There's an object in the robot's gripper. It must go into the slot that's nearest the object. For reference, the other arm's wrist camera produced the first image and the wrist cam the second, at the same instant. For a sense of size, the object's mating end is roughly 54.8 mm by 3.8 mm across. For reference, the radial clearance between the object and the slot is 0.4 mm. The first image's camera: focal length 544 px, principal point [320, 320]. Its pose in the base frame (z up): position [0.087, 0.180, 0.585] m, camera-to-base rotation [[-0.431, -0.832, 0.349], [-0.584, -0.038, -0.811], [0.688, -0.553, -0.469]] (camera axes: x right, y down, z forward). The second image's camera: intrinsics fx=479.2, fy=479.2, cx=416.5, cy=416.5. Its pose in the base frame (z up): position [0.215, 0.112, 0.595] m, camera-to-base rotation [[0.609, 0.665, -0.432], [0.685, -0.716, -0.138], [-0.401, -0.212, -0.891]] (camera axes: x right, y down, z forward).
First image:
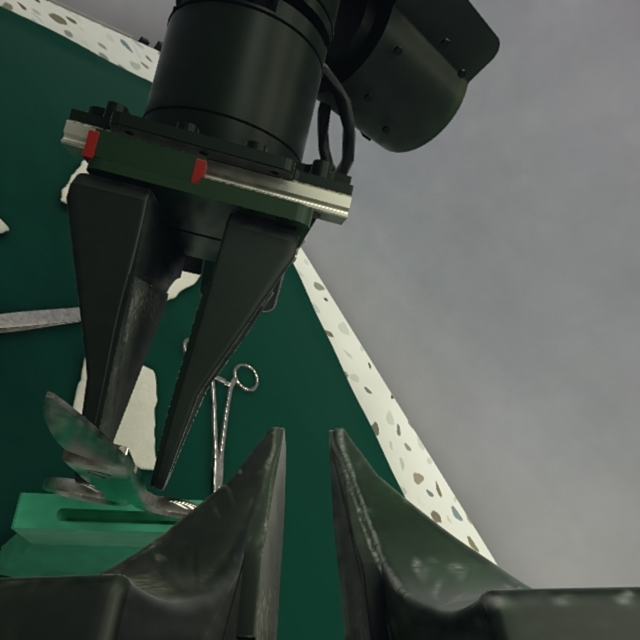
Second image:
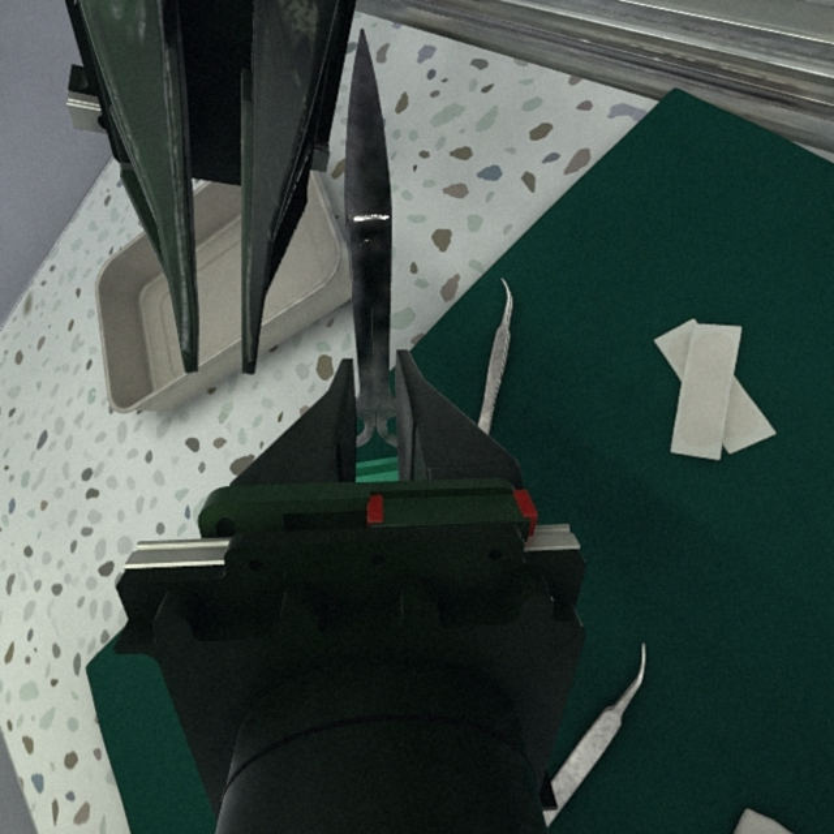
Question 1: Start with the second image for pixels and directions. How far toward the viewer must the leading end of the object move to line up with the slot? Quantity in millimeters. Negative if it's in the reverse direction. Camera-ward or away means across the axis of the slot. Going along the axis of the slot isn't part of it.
-1
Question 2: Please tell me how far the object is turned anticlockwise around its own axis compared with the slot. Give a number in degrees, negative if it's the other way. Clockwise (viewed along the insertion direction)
-8
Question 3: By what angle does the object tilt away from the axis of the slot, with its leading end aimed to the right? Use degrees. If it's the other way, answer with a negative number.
-1
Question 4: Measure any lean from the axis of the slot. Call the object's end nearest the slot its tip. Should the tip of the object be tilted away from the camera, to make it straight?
Yes
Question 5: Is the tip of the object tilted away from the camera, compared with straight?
No
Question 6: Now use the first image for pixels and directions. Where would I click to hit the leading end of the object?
[135, 504]
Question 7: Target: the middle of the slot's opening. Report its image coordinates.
[136, 517]
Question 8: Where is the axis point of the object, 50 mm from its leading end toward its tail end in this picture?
[122, 487]
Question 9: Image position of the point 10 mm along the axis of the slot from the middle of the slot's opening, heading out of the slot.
[135, 512]
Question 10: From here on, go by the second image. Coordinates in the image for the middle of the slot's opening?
[378, 469]
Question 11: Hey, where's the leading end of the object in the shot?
[376, 447]
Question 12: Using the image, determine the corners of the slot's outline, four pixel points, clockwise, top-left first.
[316, 474], [435, 455], [438, 463], [317, 483]
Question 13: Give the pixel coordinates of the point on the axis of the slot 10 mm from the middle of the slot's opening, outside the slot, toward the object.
[377, 458]
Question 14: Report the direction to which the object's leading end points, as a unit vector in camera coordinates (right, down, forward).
[-0.04, 0.66, 0.75]
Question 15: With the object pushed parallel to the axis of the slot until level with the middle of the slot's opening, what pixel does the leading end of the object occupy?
[377, 470]
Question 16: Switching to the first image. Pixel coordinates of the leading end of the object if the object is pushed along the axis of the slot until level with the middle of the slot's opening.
[137, 515]
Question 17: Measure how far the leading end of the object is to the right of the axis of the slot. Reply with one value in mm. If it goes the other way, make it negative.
0
